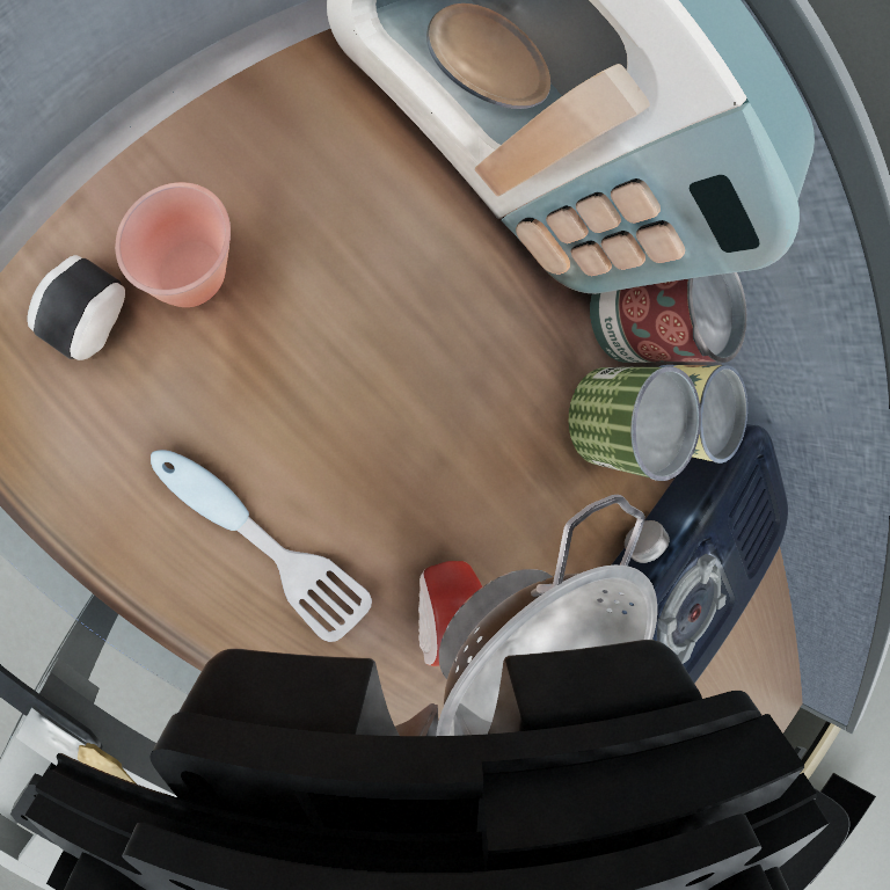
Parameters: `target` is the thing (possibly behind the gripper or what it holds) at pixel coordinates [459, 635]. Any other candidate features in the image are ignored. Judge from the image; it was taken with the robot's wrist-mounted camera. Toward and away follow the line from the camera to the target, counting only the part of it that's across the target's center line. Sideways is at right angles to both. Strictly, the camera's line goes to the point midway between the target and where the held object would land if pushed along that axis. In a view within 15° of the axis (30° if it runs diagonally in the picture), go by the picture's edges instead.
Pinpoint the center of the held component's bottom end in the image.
(504, 632)
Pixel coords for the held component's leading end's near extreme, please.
(470, 594)
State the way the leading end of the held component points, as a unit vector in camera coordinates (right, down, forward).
[-0.45, -0.24, 0.86]
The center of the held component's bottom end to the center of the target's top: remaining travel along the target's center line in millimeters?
35.4 mm
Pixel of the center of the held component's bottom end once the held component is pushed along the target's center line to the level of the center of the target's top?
(466, 596)
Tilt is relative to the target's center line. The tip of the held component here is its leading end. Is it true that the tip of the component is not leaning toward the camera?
No
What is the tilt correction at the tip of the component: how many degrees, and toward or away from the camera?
7.0° away from the camera
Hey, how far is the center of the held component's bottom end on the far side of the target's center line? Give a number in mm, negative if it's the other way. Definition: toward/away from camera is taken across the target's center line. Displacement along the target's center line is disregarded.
-15.0
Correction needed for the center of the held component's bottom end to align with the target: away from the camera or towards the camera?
away
